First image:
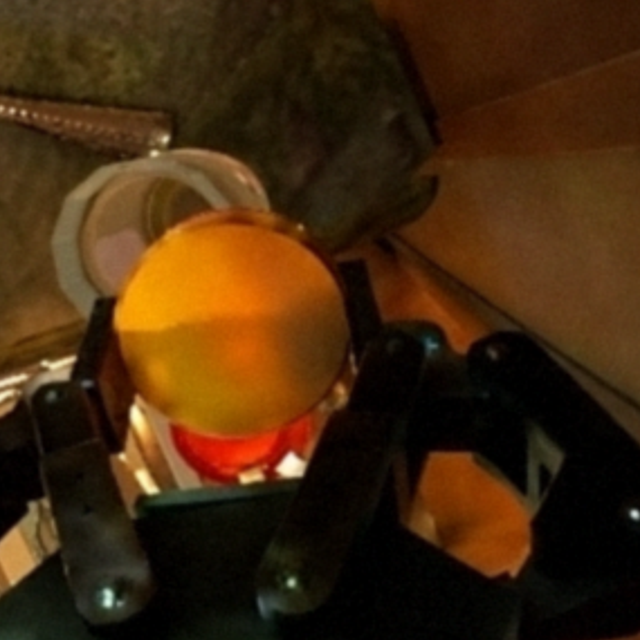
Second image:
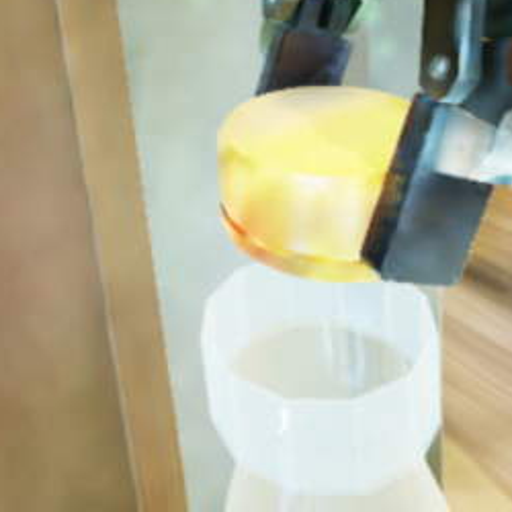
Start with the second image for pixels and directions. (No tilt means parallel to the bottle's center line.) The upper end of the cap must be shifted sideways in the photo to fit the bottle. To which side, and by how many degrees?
Left, 1.9°
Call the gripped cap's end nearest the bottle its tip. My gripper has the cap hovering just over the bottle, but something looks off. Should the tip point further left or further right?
Further right.
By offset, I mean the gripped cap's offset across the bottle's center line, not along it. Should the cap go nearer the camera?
Yes
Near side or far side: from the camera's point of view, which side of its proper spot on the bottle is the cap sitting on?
Far side
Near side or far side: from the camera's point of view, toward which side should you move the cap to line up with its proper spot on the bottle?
Near side
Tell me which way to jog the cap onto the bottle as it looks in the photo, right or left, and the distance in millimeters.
Left, 5.3 millimeters
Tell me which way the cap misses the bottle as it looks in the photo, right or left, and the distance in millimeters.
Right, 5.3 millimeters
